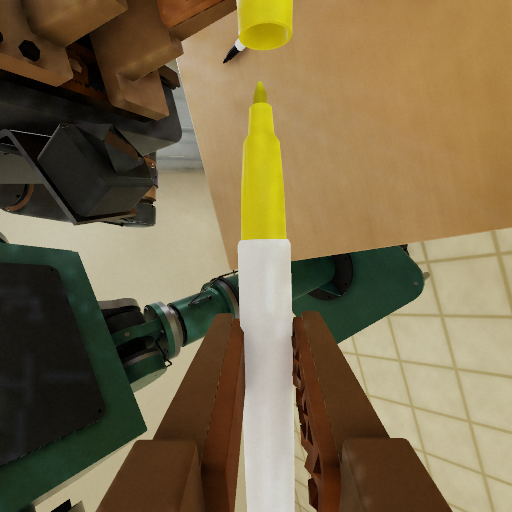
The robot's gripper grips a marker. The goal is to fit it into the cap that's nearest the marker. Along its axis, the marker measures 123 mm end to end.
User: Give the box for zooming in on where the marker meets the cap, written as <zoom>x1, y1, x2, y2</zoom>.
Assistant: <zoom>50, 0, 330, 280</zoom>
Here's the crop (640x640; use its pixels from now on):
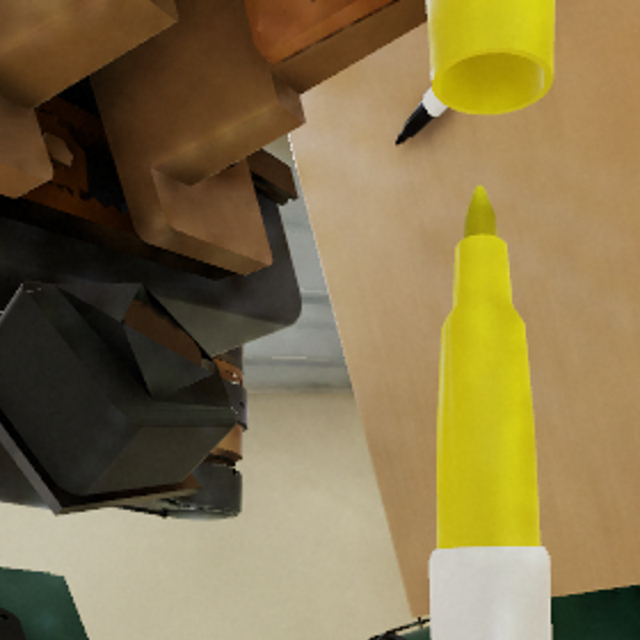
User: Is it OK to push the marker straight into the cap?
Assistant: No. Tilt the marker's back end 13.7° farther from the camera, pivoting on its leading end. Shift the marker 9.0 mm farther from the camera. Then slide it straight in.
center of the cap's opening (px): [492, 84]
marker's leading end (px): [479, 188]
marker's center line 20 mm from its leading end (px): [484, 389]
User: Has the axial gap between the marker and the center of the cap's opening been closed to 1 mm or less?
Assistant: no
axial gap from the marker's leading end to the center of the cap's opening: 13.0 mm
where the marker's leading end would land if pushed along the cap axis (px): [474, 33]
